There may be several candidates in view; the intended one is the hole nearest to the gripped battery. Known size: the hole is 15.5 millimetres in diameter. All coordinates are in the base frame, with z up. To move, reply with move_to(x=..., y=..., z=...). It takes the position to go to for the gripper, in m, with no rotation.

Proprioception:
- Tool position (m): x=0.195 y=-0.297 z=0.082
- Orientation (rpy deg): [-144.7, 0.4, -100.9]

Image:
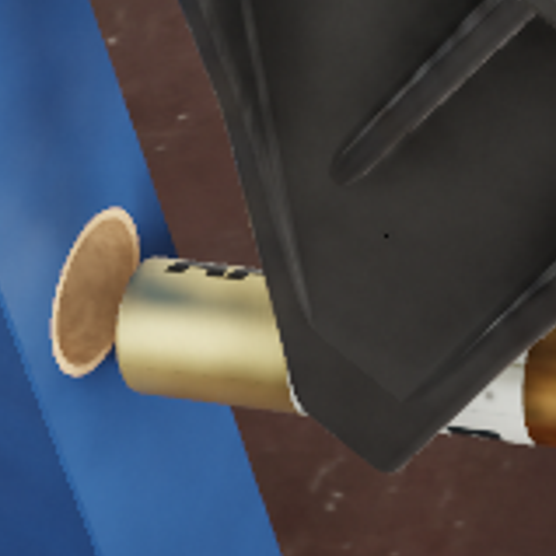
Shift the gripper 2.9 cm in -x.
move_to(x=0.166, y=-0.297, z=0.082)

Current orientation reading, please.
[-144.7, 0.4, -100.9]
